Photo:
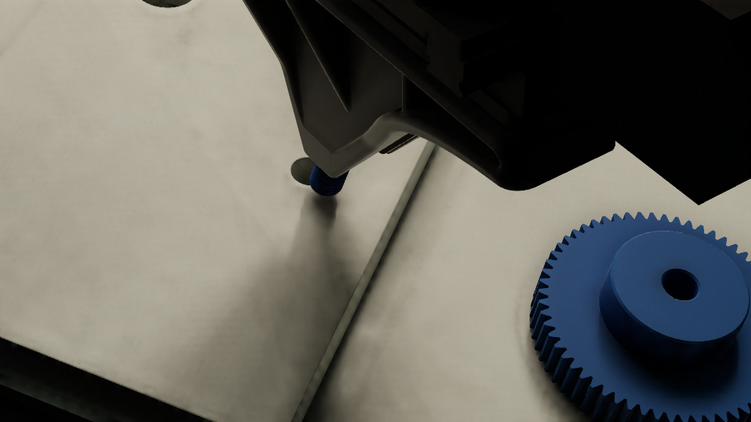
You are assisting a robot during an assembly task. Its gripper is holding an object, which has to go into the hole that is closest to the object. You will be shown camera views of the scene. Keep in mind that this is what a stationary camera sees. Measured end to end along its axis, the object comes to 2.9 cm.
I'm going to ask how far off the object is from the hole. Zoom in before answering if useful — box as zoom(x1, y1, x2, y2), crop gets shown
zoom(290, 140, 410, 260)
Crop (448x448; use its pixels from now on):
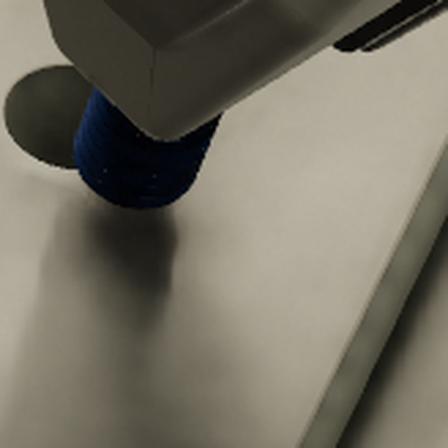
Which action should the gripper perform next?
Swing the object's top 6.7 deg left and 6.7 deg away from the camera, pivoting on its leading end. Move the object 4 mm left and 6 mm away from the camera. Then slide it straight in.
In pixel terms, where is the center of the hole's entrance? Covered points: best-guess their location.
(73, 116)
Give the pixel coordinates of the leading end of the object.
(134, 159)
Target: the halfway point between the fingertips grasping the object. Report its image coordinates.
(231, 46)
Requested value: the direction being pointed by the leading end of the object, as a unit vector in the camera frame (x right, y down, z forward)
[-0.25, 0.53, 0.81]
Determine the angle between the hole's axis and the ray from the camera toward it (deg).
42.4 deg
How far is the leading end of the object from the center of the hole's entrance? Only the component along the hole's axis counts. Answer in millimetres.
3 mm
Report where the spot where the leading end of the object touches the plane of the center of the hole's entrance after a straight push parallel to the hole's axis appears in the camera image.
(128, 191)
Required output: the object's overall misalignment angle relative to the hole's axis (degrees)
9.5 deg
